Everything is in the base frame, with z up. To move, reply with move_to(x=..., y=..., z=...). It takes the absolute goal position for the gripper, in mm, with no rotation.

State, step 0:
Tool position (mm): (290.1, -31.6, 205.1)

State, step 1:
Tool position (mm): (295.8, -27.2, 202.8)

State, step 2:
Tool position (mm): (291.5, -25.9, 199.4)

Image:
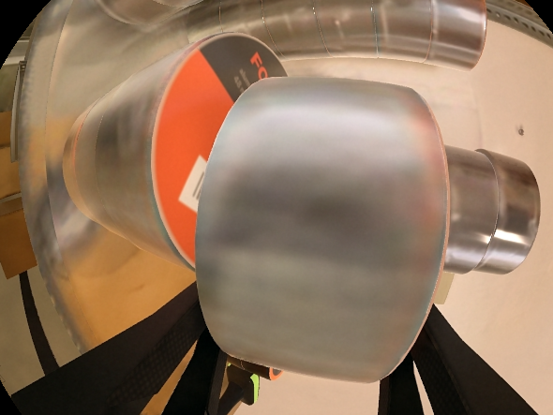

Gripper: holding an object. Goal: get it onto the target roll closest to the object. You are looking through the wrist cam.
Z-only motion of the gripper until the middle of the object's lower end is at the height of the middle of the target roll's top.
move_to(x=291.5, y=-25.9, z=185.9)
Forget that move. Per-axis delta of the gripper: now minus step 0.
(1.4, 5.7, -5.7)
